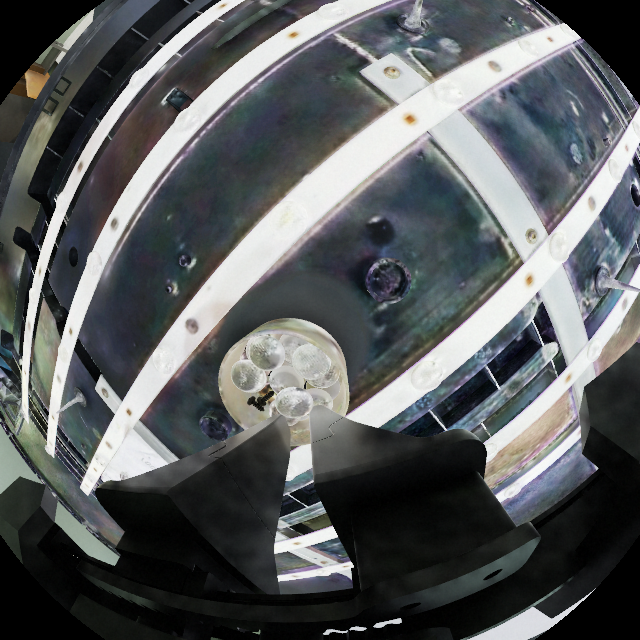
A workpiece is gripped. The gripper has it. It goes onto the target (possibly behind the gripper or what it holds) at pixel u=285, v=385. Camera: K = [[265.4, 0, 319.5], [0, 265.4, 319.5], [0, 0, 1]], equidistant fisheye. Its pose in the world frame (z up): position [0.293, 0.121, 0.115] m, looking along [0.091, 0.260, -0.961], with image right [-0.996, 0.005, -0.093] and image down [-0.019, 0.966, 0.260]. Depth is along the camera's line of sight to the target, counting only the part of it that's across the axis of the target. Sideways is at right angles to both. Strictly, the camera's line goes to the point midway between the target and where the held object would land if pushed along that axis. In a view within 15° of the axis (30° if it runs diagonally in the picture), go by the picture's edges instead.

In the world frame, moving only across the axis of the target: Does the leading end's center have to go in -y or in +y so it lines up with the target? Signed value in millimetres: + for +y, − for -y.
-3
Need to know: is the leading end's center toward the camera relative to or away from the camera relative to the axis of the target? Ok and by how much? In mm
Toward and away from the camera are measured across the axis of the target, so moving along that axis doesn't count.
away, 1 mm
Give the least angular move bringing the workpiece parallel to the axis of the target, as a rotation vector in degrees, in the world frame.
[7, 9, 0]
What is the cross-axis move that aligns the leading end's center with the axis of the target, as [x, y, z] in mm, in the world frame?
[5.0, -3.4, 0.0]
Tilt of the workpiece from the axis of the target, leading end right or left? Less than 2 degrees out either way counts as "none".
left
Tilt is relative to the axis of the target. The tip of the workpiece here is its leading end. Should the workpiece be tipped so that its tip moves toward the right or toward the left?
Its tip should move toward the right.
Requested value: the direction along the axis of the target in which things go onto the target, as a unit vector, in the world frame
[0.00, 0.00, -1.00]
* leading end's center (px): (294, 401)
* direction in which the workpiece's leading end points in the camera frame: [-0.07, -0.37, 0.93]
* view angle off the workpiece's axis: 39 degrees
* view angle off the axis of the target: 32 degrees
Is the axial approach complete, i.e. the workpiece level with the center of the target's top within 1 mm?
no
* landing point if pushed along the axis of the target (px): (296, 393)
